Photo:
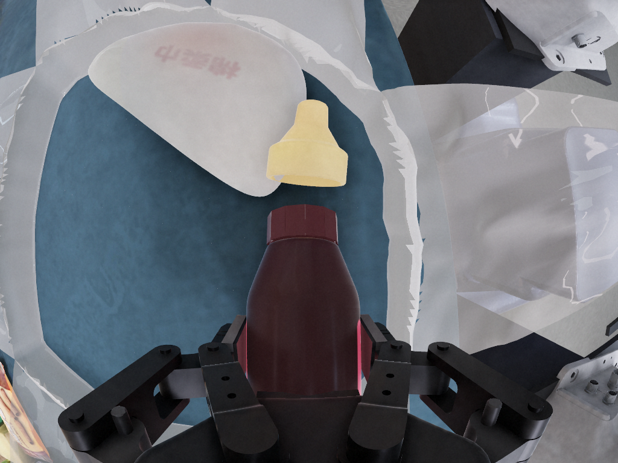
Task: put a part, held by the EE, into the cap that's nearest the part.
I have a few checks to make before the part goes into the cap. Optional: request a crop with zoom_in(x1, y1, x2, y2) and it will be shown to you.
zoom_in(150, 140, 450, 440)
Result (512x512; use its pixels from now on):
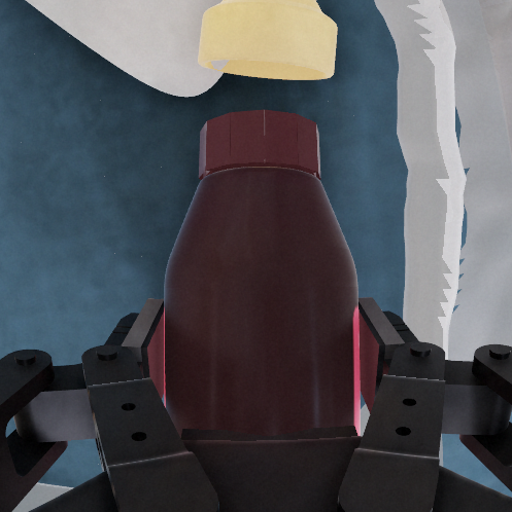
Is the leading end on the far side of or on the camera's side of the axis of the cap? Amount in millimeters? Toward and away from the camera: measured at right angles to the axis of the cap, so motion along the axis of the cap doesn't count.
Unclear from this view: probably between 6.0 mm to the camera's side and 5.0 mm to the far side. I'd look again from closer, or from another side.
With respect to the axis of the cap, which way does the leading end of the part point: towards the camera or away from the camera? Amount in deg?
away, 20 degrees
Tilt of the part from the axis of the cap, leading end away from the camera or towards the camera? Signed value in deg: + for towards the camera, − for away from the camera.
-20
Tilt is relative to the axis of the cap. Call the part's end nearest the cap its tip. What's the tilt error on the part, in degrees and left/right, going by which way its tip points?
5° left
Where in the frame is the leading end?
(259, 132)
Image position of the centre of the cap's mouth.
(265, 70)
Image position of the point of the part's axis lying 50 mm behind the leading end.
(260, 294)
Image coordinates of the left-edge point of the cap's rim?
(204, 65)
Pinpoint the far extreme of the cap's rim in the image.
(264, 77)
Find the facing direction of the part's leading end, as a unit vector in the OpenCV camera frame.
[-0.01, -0.96, 0.29]
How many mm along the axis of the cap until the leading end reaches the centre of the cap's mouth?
19.7 mm
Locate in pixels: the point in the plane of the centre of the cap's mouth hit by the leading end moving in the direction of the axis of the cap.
(265, 70)
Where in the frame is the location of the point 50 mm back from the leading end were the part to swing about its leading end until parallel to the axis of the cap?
(246, 286)
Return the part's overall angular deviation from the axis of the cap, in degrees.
20 degrees
